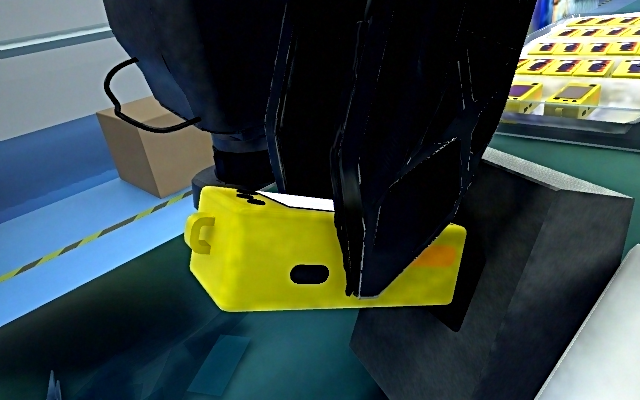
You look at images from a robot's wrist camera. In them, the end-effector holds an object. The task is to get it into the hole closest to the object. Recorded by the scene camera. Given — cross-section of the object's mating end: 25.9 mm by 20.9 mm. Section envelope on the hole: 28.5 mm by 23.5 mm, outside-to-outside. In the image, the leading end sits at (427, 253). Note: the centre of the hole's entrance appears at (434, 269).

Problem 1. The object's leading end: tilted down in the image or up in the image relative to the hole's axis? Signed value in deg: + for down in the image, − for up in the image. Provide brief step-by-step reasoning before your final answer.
Leading end at (427, 253)
50 mm back along its center line: (257, 244)
If it were straight, that would be at (254, 251)
The difference has a component of 7.1 px up in the image
At about 4.67 px/mm, that's 7.1 / 4.67 = 1.5 mm
Its rear end leans asin(1.5 / 50) = 2° that way, so its leading end points down in the image
Answer: 2
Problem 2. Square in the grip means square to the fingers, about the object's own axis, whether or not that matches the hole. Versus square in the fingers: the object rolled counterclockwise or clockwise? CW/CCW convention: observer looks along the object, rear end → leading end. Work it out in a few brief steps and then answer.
Across its leading end, its midline runs from (420, 288) to (434, 217)
Square in the fingers, that would run from (416, 286) to (438, 218)
So it's rolled about 7° counterclockwise
Answer: counterclockwise
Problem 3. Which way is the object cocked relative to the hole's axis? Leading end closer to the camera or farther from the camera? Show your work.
If it were straight, the object would be seen about 47° from end-on
It's seen about 45° from end-on
Its rear end leans 47 - 45 = 2° closer to the camera, so its leading end points farther from the camera
Answer: farther
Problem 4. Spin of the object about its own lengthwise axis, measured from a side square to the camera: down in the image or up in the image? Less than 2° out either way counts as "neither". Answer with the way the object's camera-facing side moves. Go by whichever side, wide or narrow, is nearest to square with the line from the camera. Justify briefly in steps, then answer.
Across its leading end, its midline runs from (420, 288) to (434, 217)
Square to the camera, that would run from (426, 290) to (428, 216)
So it's rolled about 14° down in the image
Answer: down
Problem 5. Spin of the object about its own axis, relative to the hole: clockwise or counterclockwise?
counterclockwise
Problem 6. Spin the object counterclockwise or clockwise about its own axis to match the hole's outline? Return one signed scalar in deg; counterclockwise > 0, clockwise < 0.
-11
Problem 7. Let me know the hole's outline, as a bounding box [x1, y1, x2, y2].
[393, 210, 488, 337]
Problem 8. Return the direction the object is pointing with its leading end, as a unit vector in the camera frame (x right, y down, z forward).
[0.85, 0.10, 0.51]
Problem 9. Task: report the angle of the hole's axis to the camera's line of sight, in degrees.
46°
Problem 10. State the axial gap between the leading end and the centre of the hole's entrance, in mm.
3.2 mm
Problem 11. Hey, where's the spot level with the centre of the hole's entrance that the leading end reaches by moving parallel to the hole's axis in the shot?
(436, 253)
